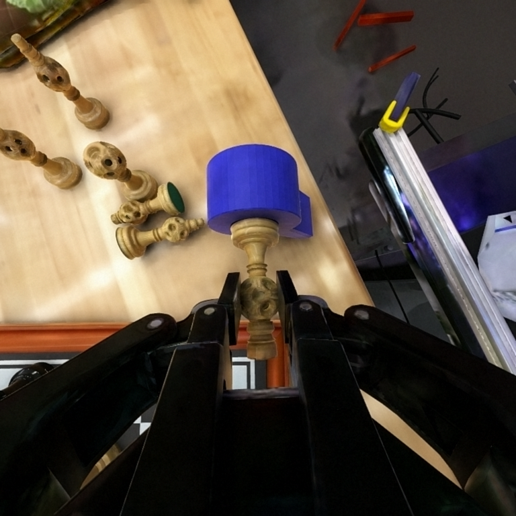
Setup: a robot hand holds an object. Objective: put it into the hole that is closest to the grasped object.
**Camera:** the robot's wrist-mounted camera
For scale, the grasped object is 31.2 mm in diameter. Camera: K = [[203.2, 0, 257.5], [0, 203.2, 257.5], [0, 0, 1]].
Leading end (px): [254, 229]
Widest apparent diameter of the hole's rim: 48 px
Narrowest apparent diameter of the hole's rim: 14 px
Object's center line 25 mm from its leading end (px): [256, 266]
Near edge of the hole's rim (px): [254, 217]
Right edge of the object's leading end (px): [279, 228]
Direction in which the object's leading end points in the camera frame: [-0.05, -0.96, 0.28]
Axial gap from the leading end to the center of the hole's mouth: 3.7 mm
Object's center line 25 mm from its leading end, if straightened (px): [256, 267]
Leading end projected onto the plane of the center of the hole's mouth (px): [254, 223]
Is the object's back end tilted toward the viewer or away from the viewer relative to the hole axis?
Toward
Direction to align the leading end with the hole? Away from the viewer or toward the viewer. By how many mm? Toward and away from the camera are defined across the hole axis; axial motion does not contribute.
Can't tell exactly from this view: somewhere between 2.0 mm away and 12.0 mm away. I'd look again from closer, or from another side.
